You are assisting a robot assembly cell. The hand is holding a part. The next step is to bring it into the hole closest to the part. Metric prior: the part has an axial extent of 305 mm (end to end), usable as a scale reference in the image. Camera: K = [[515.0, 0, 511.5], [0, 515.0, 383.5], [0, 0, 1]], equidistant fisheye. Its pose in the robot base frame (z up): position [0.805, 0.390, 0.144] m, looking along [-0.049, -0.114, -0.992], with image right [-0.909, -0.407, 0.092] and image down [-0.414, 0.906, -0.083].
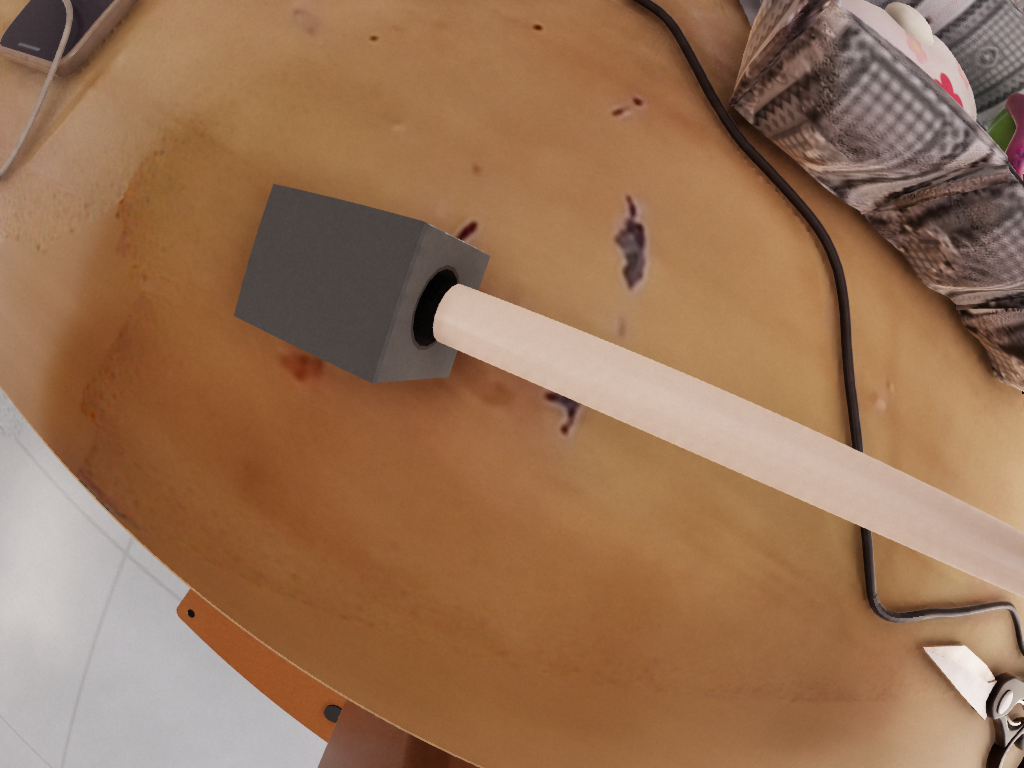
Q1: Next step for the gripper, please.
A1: It's lined up and straight, so guide it straight in.
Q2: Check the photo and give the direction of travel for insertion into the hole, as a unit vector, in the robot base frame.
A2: [0.95, 0.00, -0.32]
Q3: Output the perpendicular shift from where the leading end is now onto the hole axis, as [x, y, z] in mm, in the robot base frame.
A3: [0.1, 0.1, 0.2]
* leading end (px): (449, 312)
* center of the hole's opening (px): (436, 308)
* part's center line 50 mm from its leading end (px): (729, 420)
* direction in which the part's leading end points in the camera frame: [-0.89, -0.36, 0.28]
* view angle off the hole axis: 63°
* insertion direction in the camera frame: [-0.89, -0.37, 0.27]
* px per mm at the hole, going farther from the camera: 2.6
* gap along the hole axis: 3 mm
